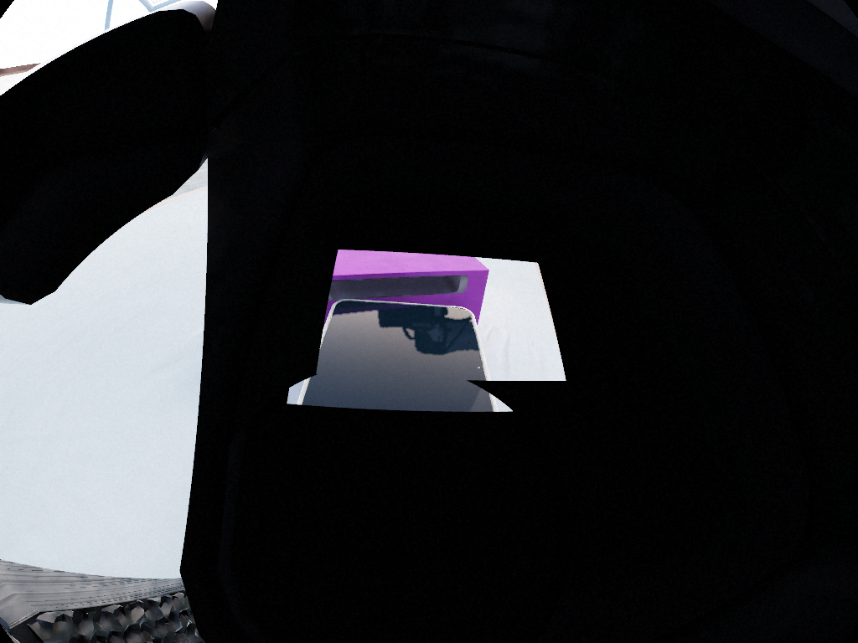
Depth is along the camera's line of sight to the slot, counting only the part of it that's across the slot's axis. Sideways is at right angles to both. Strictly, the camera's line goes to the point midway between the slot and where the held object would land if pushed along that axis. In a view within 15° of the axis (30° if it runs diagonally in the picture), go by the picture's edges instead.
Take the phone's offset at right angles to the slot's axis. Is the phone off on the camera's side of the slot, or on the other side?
the other side
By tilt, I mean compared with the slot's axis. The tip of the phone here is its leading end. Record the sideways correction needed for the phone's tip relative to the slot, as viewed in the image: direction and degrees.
Left, 16°
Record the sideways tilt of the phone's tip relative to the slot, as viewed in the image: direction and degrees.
Right, 16°
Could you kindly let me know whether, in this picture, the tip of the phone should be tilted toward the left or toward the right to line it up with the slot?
The tip should be tilted toward the left.
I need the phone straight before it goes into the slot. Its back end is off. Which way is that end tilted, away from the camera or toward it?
Toward the camera.
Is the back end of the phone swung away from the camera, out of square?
No
